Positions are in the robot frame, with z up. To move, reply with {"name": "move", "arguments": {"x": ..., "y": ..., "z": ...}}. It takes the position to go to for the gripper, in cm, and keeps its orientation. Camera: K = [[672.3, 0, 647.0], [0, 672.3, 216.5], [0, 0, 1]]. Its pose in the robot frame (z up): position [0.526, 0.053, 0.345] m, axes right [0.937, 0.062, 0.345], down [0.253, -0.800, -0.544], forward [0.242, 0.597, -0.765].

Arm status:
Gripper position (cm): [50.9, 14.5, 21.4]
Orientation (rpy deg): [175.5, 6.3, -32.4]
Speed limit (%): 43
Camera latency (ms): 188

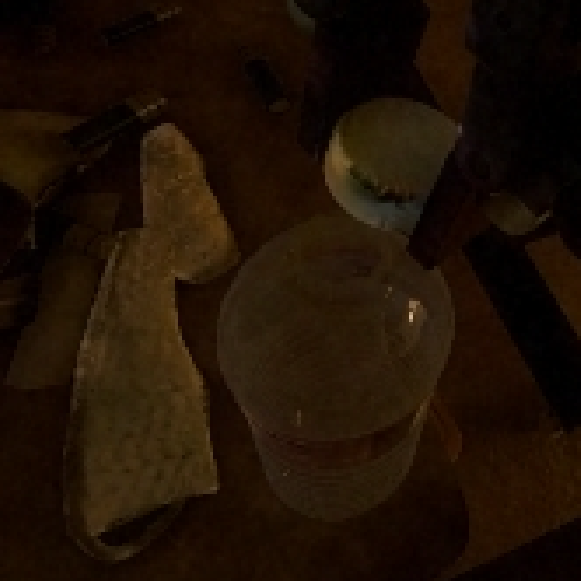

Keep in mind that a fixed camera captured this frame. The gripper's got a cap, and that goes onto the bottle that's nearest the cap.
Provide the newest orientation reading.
[175.5, 6.3, -32.4]
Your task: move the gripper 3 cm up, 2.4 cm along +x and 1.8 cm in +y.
{"name": "move", "arguments": {"x": 53.3, "y": 16.3, "z": 24.4}}
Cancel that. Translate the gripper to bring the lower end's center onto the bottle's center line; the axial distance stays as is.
{"name": "move", "arguments": {"x": 49.8, "y": 14.4, "z": 21.4}}
